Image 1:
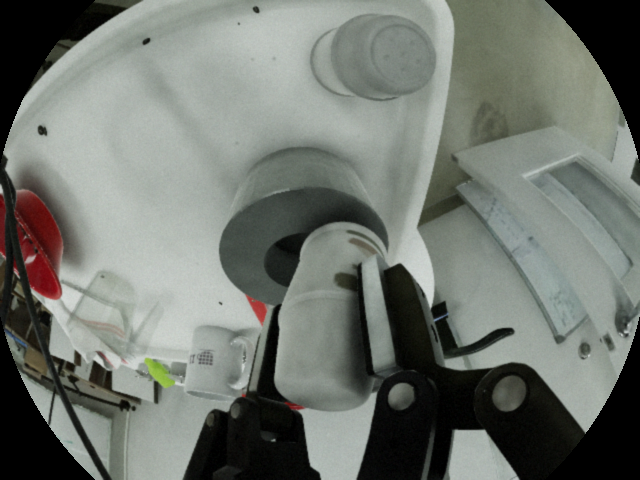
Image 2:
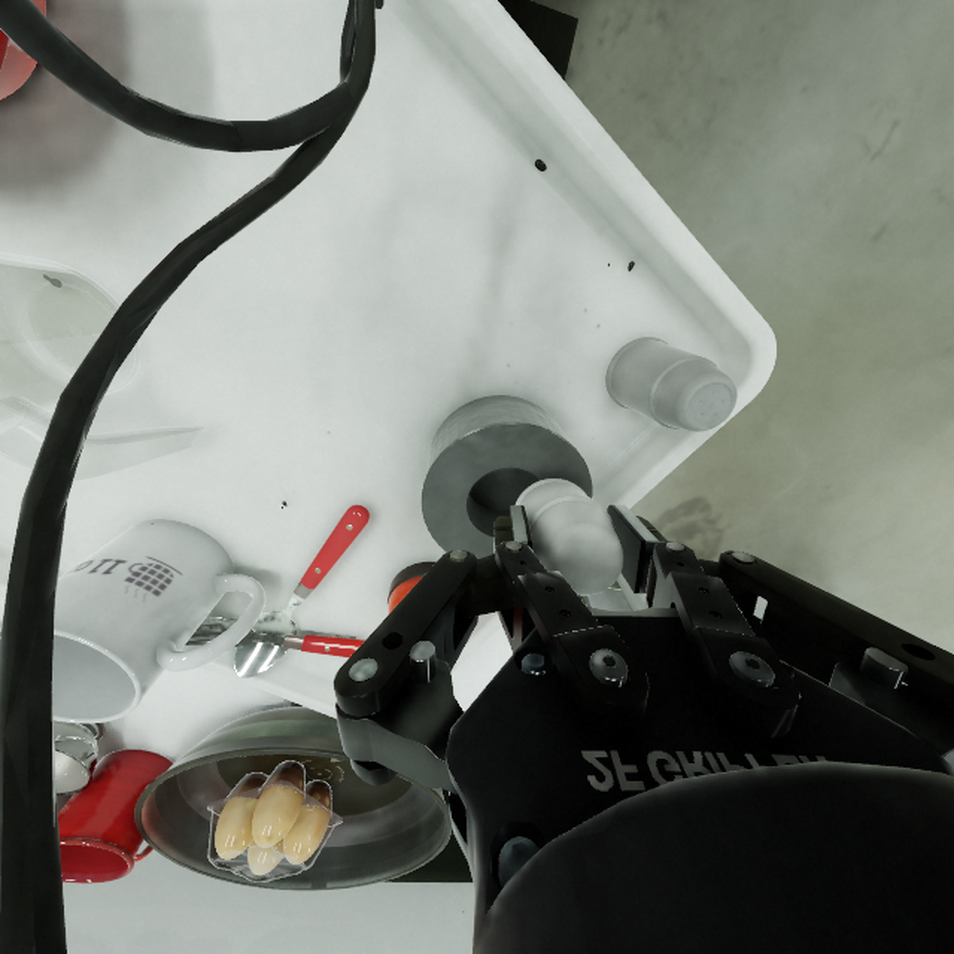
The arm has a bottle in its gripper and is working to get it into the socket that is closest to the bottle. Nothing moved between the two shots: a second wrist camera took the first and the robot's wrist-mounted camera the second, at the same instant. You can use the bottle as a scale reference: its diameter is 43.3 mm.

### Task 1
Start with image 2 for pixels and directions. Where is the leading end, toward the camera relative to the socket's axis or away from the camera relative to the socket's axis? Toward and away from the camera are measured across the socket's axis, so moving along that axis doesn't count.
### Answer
away
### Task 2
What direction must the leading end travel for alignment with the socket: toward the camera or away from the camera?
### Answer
toward
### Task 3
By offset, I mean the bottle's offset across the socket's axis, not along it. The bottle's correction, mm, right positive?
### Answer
-21.4 mm
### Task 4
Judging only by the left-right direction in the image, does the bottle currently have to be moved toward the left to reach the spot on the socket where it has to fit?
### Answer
Yes
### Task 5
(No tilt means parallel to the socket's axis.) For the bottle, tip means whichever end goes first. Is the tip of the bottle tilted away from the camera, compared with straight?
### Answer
Yes
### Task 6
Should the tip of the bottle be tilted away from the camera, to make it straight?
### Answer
No
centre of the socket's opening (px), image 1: [305, 264]
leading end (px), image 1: [343, 261]
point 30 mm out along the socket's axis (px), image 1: [309, 310]
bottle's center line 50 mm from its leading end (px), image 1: [330, 346]
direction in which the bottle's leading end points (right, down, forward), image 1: [0.17, -0.47, 0.86]
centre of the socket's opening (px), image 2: [507, 505]
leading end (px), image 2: [552, 517]
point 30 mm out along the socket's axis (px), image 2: [514, 536]
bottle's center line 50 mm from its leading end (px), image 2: [574, 545]
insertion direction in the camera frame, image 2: [-0.05, -0.45, 0.89]
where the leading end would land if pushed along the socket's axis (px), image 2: [547, 506]
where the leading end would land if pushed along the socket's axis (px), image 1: [339, 244]
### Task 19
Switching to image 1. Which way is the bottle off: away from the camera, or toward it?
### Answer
toward
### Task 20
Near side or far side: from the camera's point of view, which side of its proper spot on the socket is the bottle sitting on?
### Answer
Near side
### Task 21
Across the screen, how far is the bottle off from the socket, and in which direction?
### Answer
20.2 mm to the right
